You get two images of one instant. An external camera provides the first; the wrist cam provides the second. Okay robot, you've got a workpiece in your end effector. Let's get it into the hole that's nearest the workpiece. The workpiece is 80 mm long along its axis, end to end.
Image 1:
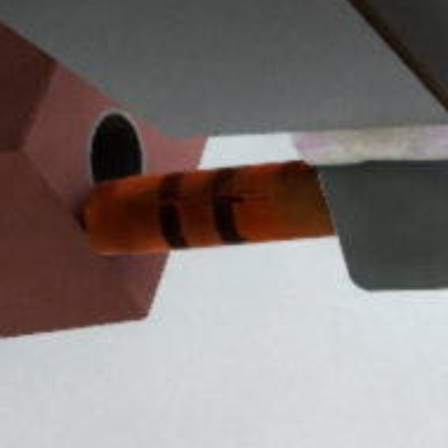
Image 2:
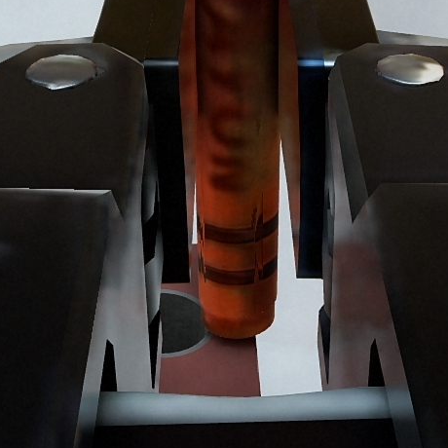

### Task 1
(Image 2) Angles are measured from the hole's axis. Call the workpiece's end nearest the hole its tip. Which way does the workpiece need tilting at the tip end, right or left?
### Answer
Left

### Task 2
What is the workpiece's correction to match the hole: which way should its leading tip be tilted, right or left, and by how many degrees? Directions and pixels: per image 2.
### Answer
Left, 4 degrees

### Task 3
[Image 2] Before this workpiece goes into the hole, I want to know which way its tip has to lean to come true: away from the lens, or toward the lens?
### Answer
Away from the lens

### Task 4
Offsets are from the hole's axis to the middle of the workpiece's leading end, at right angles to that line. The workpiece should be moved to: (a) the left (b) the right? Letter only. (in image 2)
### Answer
a

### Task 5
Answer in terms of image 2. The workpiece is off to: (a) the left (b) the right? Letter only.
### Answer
b
